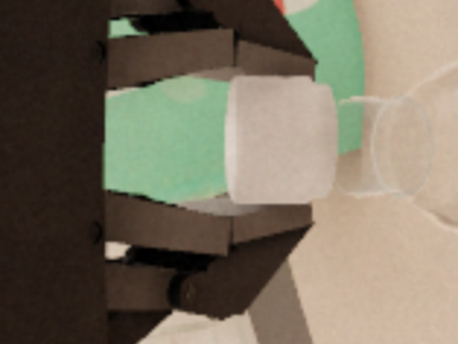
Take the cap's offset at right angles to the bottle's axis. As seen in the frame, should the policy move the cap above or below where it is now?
Below

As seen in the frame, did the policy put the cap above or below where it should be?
Above

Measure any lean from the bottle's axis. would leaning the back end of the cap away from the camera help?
no

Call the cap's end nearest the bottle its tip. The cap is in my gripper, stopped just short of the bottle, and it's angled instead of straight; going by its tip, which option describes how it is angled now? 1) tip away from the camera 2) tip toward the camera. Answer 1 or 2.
2
